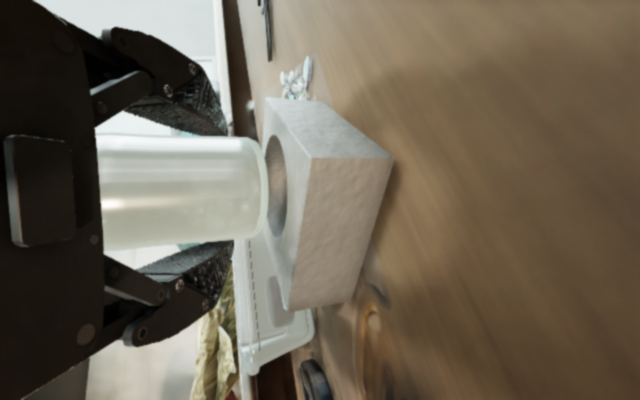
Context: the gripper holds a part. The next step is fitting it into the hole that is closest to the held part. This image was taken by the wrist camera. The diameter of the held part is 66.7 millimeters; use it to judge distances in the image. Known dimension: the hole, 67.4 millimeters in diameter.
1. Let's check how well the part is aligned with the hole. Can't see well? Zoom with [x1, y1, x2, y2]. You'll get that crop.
[110, 110, 360, 360]
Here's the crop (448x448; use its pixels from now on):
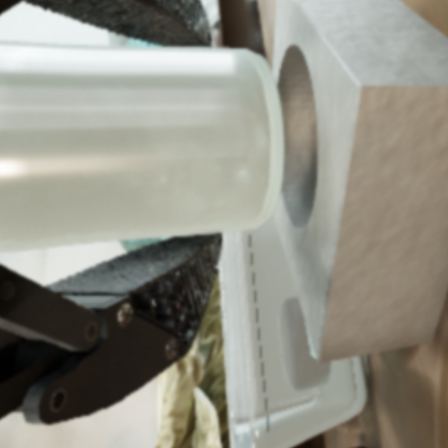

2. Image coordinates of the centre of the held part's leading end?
(264, 139)

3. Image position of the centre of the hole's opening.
(293, 138)

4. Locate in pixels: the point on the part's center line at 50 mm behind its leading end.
(118, 143)

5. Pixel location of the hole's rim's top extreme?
(289, 45)

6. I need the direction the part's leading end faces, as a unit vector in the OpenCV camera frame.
[0.90, -0.05, 0.43]

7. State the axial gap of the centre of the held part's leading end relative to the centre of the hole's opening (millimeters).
8.7 mm

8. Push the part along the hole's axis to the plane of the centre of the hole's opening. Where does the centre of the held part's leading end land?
(287, 138)

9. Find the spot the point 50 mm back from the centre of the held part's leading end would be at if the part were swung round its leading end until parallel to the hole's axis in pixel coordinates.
(118, 144)

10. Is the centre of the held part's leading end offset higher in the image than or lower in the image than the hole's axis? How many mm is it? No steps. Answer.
Lower, 0.3 mm

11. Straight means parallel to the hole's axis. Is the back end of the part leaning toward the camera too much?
Yes

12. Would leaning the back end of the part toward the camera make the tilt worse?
Yes

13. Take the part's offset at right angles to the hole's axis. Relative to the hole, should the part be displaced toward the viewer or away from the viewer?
Toward the viewer

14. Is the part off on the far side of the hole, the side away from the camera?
Yes

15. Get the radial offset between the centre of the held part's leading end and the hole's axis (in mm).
10.2 mm
